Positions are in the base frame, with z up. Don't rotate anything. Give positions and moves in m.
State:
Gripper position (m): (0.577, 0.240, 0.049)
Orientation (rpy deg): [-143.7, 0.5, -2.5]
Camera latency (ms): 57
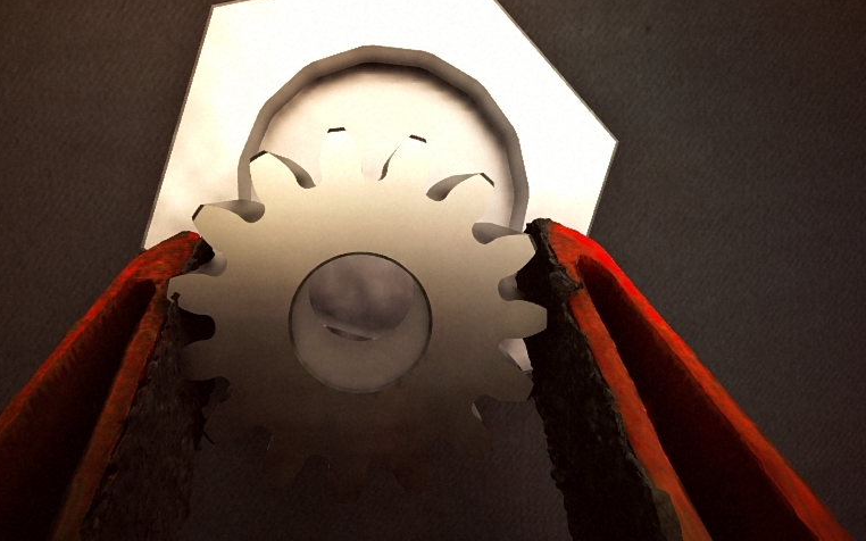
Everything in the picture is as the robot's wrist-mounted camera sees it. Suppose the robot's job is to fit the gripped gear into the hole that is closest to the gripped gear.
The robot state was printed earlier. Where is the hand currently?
(0.577, 0.240, 0.049)
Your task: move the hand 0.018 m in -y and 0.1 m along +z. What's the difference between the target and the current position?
(0.000, -0.018, 0.100)
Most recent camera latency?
57 ms
